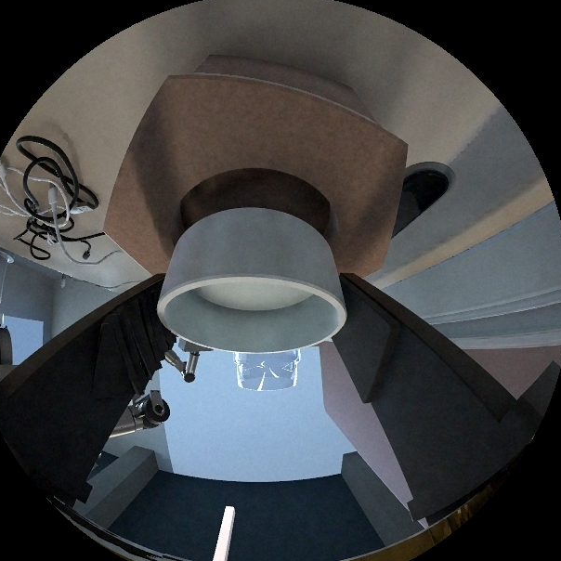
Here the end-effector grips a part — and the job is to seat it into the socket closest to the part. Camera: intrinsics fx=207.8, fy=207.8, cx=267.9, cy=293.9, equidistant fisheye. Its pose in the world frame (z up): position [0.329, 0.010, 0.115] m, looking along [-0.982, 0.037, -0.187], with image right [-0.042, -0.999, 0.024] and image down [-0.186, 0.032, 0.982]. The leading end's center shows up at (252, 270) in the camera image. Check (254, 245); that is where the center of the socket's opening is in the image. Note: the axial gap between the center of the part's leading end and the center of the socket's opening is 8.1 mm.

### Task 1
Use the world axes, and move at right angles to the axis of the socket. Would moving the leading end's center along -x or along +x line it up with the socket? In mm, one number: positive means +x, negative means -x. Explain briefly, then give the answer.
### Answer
Move right ≈ 0.4 mm, along [-0.12, -0.99, 0.02]
Move to the far side ≈ -7.5 mm, along [-0.94, 0.12, 0.32]
x: 0.4 × -0.12 + -7.5 × -0.94 = 7.0 mm
=> 7.0

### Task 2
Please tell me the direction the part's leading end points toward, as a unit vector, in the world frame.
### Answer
[-0.34, 0.00, -0.94]

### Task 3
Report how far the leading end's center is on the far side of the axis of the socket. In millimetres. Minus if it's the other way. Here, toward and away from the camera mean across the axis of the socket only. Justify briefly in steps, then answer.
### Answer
Leading end at (252, 270), socket at (254, 245)
Gap along the axis ≈ 8.1 mm
Pushed straight in, it lands at (253, 256)
Its miss has a component of 11.3 px to the far side
Scale that way ≈ 1.49 px/mm
Offset = 11.3 / 1.49 = 7.6 mm
=> 7.6

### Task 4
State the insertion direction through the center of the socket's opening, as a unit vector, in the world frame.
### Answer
[-0.32, 0.01, -0.95]

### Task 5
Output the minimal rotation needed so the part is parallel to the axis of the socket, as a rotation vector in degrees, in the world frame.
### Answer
[1, -1, 0]

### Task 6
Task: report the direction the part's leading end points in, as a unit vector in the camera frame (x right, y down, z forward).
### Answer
[-0.01, -0.86, 0.51]
